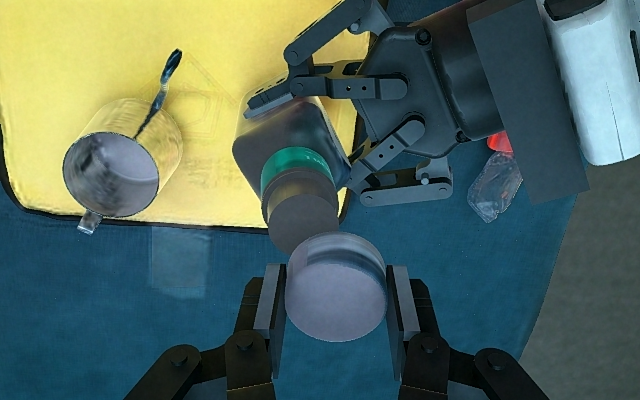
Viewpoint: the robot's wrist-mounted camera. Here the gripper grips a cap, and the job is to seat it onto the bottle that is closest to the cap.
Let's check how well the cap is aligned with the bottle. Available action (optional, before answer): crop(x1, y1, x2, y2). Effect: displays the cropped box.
crop(240, 160, 470, 390)
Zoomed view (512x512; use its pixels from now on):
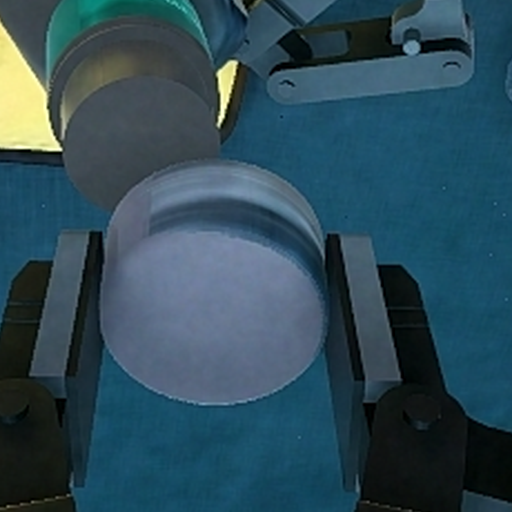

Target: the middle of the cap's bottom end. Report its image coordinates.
[214, 248]

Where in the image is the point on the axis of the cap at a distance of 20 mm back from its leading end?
[213, 323]

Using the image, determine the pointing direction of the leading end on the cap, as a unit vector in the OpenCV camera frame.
[0.03, -0.49, 0.87]

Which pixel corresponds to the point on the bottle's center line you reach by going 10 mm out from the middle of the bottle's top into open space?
[145, 173]

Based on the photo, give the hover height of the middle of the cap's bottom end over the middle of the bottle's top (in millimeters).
26.6 mm

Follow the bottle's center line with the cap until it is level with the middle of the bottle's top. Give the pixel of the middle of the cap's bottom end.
[197, 177]

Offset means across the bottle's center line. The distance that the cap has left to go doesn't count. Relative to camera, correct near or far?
Near

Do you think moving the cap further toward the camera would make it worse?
No

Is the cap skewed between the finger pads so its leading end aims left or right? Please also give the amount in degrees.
0°

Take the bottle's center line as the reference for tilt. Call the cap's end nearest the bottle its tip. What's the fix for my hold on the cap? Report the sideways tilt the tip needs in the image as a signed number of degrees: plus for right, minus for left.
-8°

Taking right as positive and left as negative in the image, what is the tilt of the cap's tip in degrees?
8°
